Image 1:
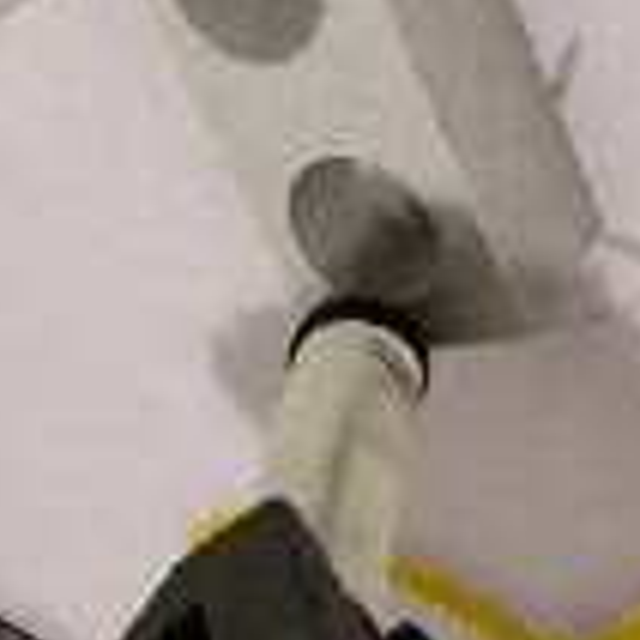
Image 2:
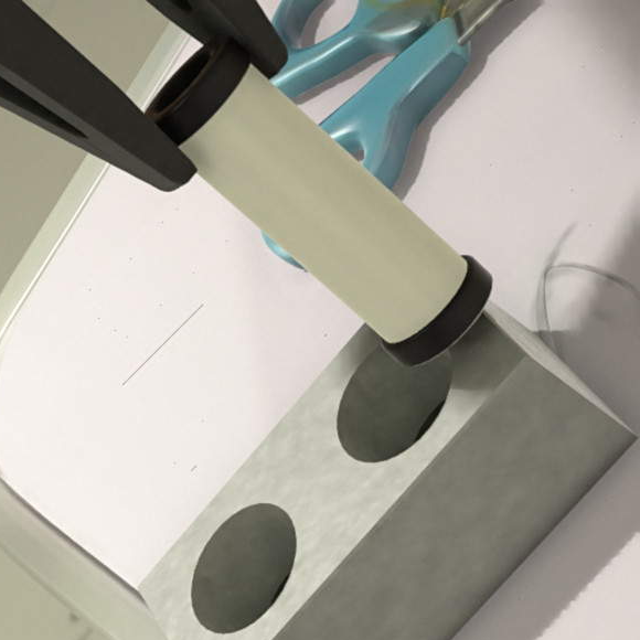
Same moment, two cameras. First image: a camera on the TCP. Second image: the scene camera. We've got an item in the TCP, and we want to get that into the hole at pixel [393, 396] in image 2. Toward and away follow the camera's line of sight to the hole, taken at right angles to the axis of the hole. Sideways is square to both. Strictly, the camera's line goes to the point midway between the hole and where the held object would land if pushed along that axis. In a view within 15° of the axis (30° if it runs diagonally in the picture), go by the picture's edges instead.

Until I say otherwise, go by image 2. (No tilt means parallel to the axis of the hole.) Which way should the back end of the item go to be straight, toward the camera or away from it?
Toward the camera, by 19°.
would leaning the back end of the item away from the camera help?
no
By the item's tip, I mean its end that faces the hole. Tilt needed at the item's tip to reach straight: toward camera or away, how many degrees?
Away, 19°
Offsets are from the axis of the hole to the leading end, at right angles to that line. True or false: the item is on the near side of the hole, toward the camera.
True
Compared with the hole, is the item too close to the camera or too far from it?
Too close
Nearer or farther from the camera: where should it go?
farther
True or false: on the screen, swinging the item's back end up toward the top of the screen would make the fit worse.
True
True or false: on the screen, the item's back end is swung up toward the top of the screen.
True
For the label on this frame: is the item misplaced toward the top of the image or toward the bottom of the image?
Top
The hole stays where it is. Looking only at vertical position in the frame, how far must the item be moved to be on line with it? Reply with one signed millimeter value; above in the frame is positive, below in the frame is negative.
-14 mm
